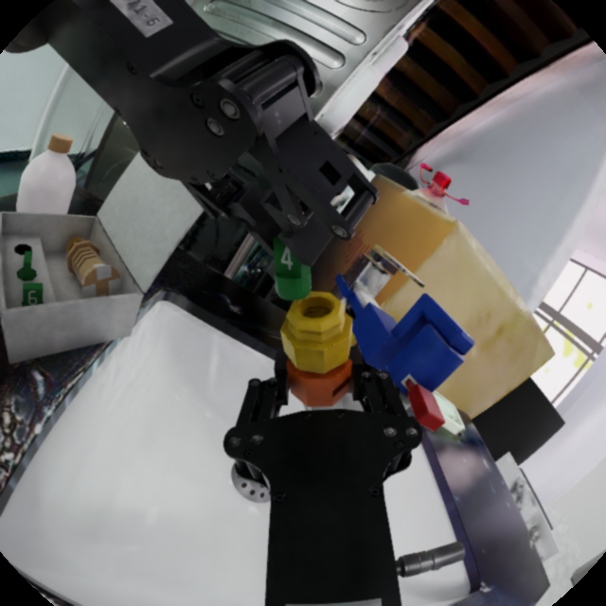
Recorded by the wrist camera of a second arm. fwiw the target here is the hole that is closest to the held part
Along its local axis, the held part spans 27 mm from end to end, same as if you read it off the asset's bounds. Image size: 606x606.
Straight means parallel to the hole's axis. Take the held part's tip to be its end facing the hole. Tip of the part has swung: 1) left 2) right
1

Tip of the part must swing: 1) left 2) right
2

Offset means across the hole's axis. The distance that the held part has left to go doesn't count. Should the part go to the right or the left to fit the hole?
It should go to the right.

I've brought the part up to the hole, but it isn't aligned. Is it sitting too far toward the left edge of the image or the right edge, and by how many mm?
The left edge, 9.8 mm

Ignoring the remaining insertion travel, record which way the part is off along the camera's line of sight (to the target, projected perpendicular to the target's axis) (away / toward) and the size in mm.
Toward, 1.8 mm

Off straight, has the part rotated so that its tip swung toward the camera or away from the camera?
Toward the camera
